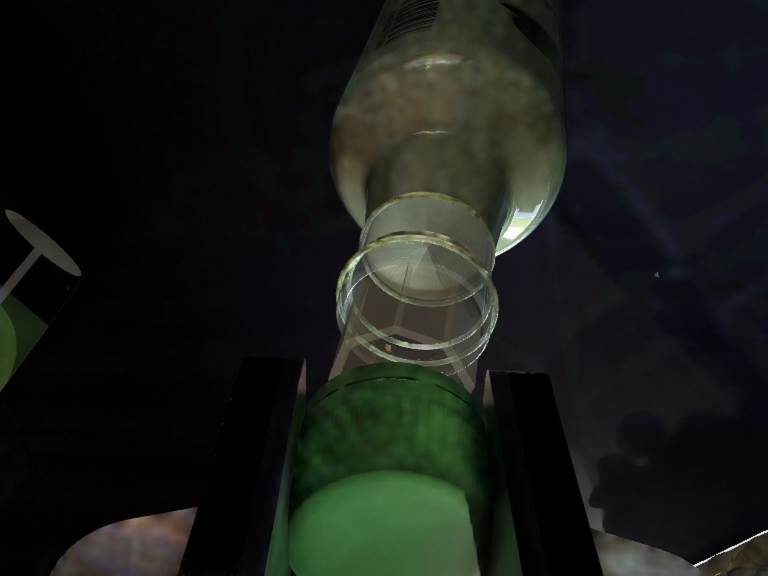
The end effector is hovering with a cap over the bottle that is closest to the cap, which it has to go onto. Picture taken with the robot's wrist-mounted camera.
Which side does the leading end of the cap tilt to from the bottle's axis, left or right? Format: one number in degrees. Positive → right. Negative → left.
-6

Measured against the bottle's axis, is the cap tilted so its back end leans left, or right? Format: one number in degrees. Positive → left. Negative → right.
-6

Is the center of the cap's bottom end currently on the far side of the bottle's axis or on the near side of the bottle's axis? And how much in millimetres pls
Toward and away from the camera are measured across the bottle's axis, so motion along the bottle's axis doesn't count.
1 mm to the far side

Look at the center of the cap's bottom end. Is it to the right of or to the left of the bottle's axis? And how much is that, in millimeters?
1 mm right

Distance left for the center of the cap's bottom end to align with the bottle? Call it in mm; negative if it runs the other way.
1

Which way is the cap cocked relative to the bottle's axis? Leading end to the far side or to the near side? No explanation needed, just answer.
Far side

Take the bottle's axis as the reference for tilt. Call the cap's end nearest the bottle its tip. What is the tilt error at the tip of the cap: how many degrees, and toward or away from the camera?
8° away from the camera

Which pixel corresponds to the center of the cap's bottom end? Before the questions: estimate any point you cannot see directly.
(393, 439)

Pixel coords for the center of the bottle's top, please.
(400, 383)

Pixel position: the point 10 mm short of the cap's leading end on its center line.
(391, 493)

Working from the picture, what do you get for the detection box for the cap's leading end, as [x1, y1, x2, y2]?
[299, 360, 489, 509]

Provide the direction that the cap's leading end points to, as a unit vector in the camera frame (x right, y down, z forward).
[0.03, -0.49, 0.87]

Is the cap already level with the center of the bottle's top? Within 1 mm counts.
No

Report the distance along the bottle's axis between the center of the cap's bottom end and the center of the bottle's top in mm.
10 mm

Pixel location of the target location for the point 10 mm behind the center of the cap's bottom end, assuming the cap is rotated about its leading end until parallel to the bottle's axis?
(381, 499)

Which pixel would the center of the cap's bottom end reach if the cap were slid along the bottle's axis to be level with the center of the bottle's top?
(403, 386)
